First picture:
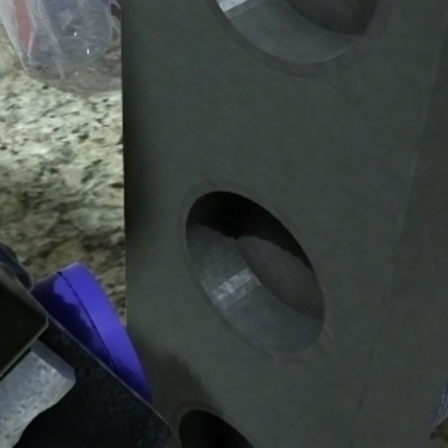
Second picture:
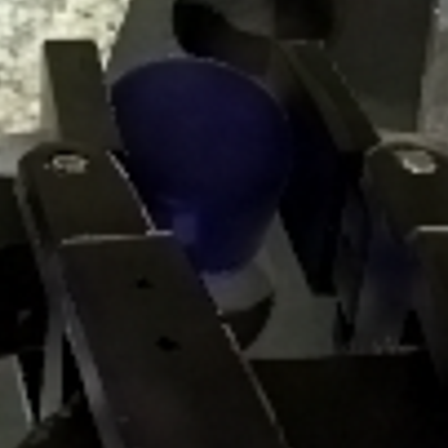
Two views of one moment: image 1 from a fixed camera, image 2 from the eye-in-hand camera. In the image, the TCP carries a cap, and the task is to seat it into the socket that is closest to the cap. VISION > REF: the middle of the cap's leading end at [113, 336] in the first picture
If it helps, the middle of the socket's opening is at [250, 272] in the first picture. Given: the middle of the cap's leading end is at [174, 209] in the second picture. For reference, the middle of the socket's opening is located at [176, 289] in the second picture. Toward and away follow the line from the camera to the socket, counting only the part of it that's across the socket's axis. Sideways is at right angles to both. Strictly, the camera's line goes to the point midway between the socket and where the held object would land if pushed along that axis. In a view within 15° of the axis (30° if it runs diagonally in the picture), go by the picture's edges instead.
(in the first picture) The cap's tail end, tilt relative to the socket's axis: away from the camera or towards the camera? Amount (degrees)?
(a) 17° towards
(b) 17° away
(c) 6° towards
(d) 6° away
b

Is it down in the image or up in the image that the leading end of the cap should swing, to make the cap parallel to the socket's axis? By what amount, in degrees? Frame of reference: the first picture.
up, 7°

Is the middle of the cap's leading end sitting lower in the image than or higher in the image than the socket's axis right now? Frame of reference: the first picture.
higher
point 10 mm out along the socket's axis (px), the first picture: [213, 298]
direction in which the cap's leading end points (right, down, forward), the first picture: [0.89, -0.42, 0.17]
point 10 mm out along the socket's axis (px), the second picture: [169, 262]
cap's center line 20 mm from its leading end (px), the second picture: [197, 122]
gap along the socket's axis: 31.1 mm
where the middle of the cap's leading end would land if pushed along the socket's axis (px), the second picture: [197, 301]
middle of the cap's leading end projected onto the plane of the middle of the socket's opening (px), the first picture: [234, 255]

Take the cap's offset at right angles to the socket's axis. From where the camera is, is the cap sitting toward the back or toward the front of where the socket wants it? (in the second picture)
front

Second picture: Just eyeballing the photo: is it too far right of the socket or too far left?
It's too far right.

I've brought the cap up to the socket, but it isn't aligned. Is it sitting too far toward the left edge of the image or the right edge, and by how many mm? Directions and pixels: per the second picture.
The right edge, 3.0 mm
